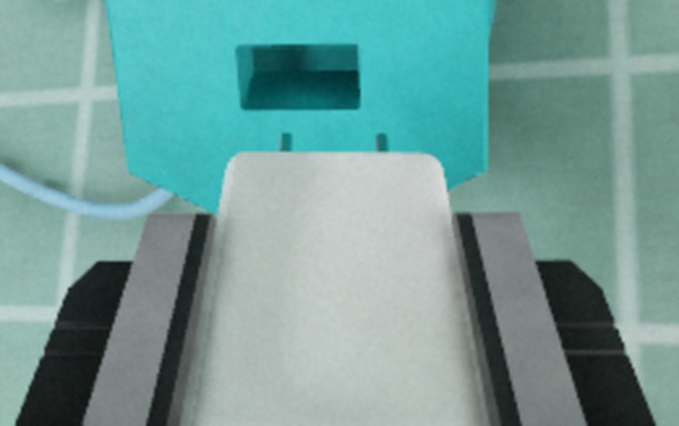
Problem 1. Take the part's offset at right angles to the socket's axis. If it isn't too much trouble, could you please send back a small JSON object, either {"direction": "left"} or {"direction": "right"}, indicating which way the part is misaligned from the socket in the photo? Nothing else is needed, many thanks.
{"direction": "right"}

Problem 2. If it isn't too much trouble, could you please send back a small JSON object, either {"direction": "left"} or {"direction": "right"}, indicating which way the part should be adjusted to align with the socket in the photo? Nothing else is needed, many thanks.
{"direction": "left"}

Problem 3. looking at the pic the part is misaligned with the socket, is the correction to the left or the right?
to the left

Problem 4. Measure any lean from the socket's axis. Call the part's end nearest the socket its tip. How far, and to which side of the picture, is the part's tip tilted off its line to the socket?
4° to the left

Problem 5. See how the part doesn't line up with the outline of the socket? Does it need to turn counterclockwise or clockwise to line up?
counterclockwise

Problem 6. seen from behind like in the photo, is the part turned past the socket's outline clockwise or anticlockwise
clockwise

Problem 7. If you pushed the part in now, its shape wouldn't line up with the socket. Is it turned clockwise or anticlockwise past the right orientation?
It's turned clockwise past it.
